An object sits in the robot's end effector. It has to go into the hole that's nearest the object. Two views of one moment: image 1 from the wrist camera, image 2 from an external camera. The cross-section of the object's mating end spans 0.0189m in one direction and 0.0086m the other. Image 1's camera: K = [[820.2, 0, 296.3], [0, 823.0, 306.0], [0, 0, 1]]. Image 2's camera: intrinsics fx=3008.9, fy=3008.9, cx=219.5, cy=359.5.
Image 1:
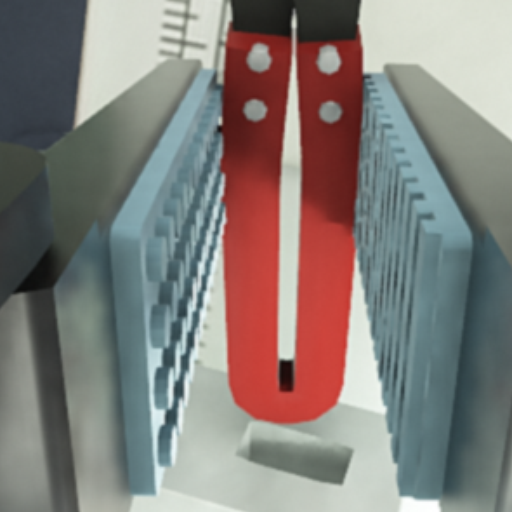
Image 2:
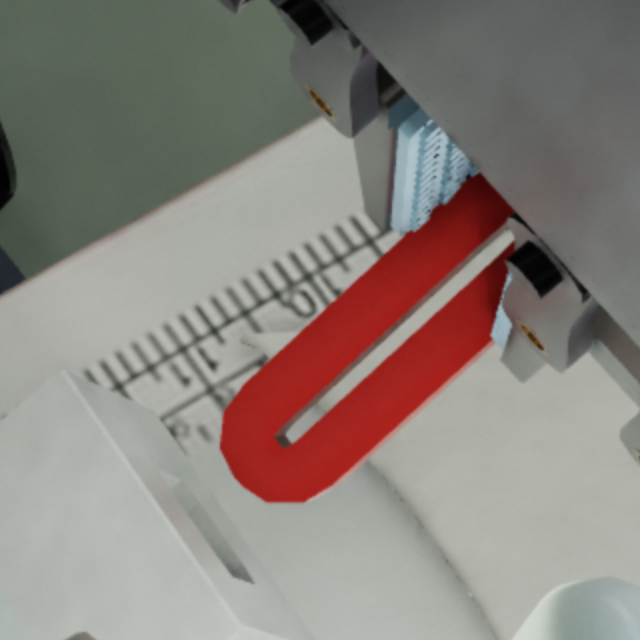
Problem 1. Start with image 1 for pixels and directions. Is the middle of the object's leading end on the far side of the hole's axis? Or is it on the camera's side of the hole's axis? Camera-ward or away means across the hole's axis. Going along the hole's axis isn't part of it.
far side

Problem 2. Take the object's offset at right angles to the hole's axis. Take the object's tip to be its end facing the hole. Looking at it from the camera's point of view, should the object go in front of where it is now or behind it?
front

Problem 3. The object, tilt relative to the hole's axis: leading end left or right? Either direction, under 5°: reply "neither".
neither

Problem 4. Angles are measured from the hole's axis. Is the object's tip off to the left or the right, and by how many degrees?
The right, 2°

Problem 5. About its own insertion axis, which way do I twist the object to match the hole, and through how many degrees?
Clockwise, through 17 degrees.

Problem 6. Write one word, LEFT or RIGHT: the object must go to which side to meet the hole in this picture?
RIGHT

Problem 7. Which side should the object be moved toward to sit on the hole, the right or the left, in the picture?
right
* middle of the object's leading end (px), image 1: (285, 407)
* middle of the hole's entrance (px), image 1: (294, 452)
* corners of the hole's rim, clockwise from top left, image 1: (251, 418), (354, 447), (341, 488), (233, 457)
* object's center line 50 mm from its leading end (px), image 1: (291, 156)
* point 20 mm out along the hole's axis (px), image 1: (302, 373)
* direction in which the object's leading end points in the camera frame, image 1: [-0.03, 0.76, 0.65]
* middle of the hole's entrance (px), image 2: (206, 527)
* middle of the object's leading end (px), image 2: (243, 479)
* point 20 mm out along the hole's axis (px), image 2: (313, 436)
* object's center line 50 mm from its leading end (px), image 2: (504, 240)
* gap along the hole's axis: 7.7 mm
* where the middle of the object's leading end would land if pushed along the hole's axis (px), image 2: (203, 513)
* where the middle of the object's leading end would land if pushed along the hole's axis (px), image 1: (283, 435)
